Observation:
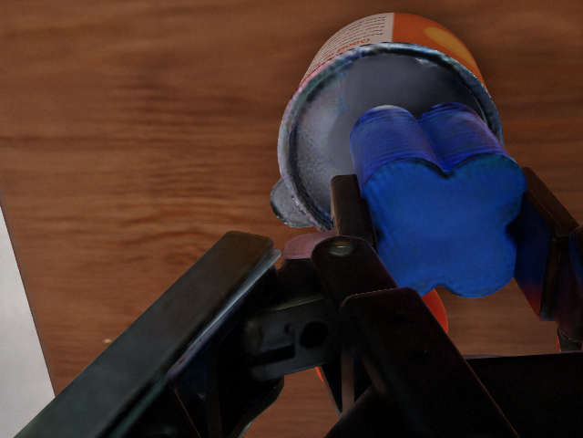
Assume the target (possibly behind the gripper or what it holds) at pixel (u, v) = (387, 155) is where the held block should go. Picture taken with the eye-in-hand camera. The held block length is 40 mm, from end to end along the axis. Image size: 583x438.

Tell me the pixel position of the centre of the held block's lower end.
(415, 167)

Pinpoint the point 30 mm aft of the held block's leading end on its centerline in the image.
(435, 212)

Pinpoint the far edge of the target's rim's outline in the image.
(388, 245)

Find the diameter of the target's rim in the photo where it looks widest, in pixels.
202 px

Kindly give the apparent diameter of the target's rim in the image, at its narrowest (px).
187 px

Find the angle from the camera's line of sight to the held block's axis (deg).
24°

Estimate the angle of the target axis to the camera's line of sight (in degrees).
20°

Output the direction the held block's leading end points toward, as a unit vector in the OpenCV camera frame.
[0.01, -0.44, 0.90]

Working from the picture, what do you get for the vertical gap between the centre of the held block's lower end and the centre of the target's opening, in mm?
5.0 mm

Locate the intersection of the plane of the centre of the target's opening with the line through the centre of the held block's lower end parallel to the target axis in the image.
(414, 160)

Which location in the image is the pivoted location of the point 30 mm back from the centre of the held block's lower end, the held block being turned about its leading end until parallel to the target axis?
(417, 211)

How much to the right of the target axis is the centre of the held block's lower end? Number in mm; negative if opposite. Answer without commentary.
+7.7

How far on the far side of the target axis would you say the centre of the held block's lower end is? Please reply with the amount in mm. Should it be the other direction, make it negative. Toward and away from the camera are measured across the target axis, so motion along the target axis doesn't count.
+1.6
